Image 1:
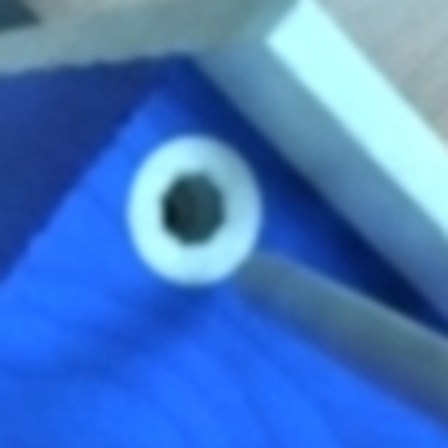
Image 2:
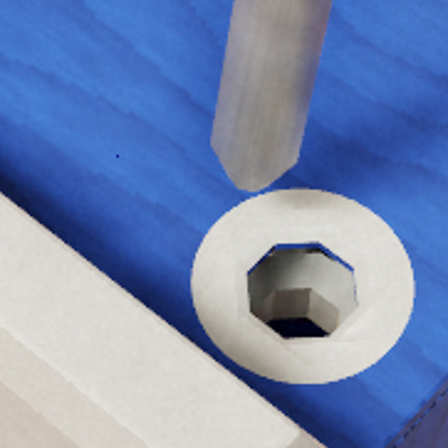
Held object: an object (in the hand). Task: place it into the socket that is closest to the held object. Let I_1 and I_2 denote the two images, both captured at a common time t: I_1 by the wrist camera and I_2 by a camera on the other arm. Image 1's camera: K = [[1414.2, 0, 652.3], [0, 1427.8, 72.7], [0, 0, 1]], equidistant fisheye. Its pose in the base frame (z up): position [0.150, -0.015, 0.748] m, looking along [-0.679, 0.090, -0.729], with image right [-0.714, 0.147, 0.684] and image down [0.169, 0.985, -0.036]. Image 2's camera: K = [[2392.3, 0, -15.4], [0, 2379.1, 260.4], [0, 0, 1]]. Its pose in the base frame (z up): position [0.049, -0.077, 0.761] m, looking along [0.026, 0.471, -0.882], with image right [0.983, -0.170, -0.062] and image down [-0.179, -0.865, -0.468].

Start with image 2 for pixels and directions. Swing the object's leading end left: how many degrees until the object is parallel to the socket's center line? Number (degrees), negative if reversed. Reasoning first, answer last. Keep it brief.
Leading end at (249, 177)
20 mm back along its center line: (280, 15)
If it were straight, that would be at (259, 42)
The difference has a component of 18.8 px right
At about 13.58 px/mm, that's 18.8 / 13.58 = 1.4 mm
Its rear end leans asin(1.4 / 20) = 4° that way, so its leading end points left
Final answer: -4
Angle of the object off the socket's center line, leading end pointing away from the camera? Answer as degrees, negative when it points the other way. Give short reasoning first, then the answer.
If it were straight, the object would be seen about 30° from end-on
It's seen about 38° from end-on
Its rear end leans 38 - 30 = 8° away from the camera, so its leading end points towards the camera
Final answer: -8
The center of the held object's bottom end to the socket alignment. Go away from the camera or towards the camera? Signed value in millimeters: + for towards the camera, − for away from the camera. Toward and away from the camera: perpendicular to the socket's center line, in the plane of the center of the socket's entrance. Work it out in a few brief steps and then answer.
Image 2: leading end at (249, 177), socket at (302, 284)
Image 1: leading end at (244, 271), socket at (196, 210)
Let g be the gap along the axis, d the offset away from image 2's camera, and s the offset to the right in image 2
s ≈ -5.0 mm
In image 2 it looks 8.2 mm out along the axis: 0.46 g + 0.89 d + 0.02 s = 8.2
In image 1 it looks 6.8 mm across the axis (down is positive): 1.0 d + 0.01 s = 6.8
Solving: g = 4.8 mm, d = 6.8 mm
Final answer: +6.8
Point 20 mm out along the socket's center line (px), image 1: (269, 218)
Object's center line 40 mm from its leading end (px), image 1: (395, 356)
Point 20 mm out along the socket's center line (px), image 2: (316, 161)
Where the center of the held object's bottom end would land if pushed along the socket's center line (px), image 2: (247, 206)
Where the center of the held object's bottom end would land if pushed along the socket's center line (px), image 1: (227, 268)
